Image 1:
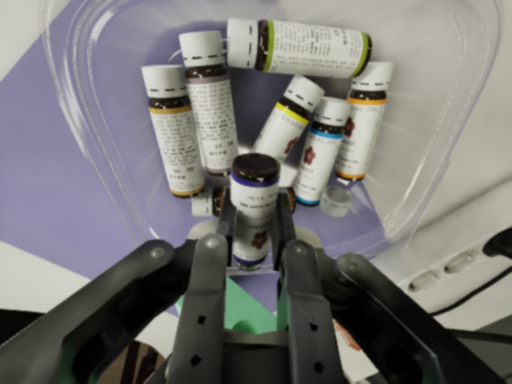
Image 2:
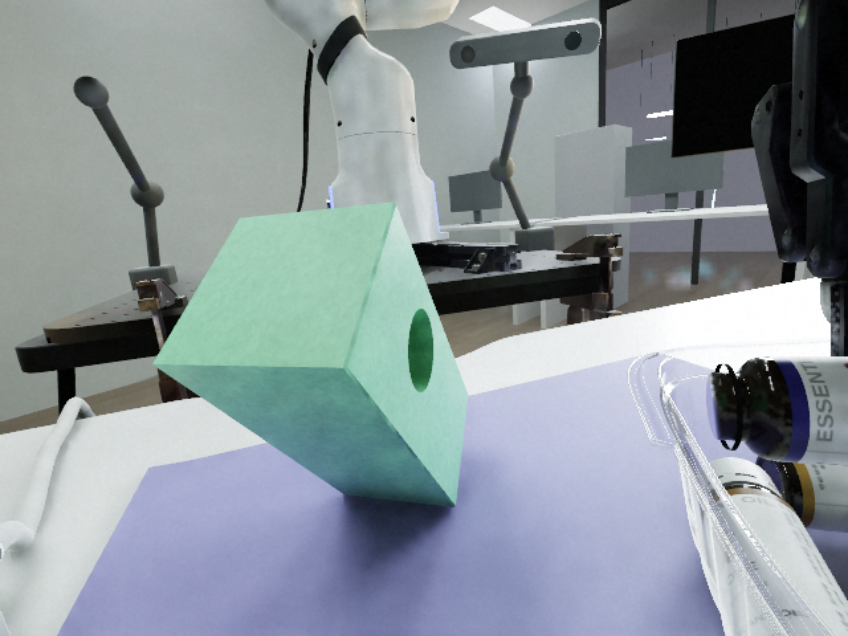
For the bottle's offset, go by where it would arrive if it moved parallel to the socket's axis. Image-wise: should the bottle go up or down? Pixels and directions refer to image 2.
Up

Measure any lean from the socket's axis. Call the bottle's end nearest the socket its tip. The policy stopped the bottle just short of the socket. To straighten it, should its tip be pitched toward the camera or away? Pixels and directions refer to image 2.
Its tip should be pitched toward the camera.
